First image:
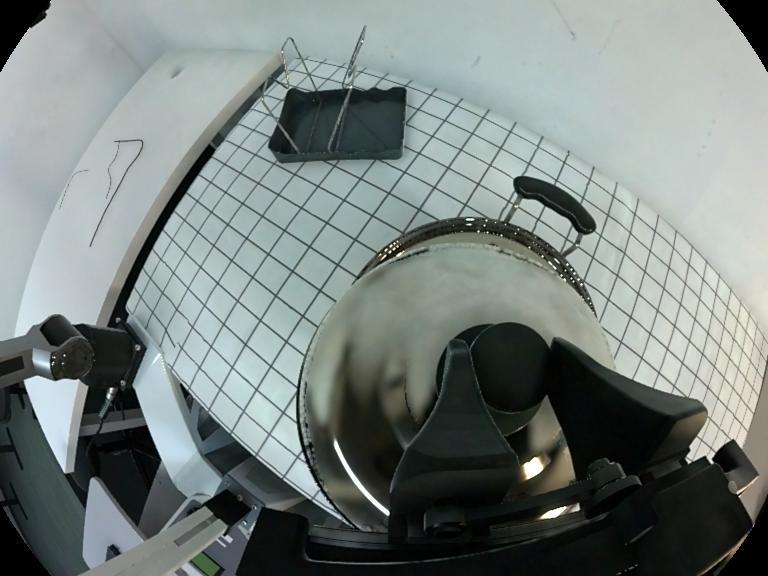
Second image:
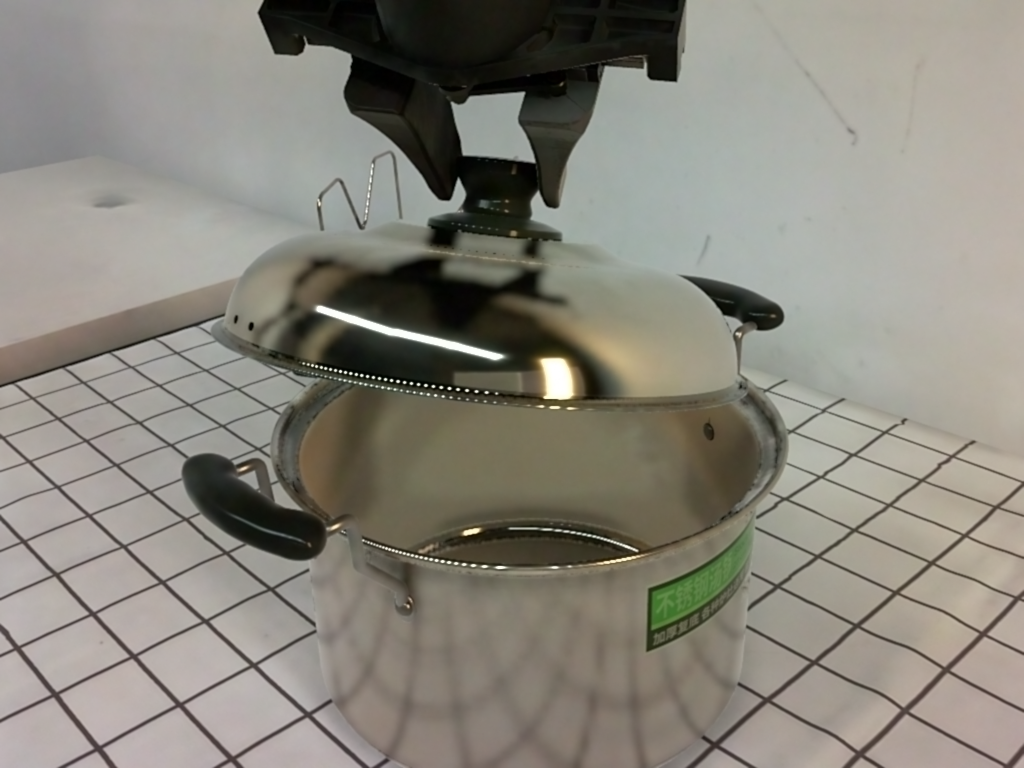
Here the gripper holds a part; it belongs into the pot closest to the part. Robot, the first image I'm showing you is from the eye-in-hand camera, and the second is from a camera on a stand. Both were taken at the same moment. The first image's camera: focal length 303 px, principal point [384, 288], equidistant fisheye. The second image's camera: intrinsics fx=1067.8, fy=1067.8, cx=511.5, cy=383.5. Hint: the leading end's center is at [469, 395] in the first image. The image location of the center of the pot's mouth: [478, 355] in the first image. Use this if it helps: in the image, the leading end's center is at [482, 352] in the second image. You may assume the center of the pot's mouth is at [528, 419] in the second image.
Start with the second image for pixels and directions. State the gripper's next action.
Swing the part's rear end 7.5 degrees left and 14.9 degrees closer to the camera, pivoting on its leading end. Move the part 1.9 cm right and 2.0 cm farther from the camera. Then guide it straight in.
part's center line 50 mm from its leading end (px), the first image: [494, 381]
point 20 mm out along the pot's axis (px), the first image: [483, 355]
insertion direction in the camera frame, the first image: [0.11, 0.20, 0.97]
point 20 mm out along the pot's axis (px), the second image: [527, 378]
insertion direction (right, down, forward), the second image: [0.02, 0.90, 0.43]
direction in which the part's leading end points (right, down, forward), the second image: [-0.11, 0.98, 0.18]
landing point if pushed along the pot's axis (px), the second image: [485, 442]
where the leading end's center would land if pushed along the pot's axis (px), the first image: [460, 387]
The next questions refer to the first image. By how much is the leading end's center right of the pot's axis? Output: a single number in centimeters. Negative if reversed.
-1.4
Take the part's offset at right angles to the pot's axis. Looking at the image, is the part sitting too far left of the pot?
Yes
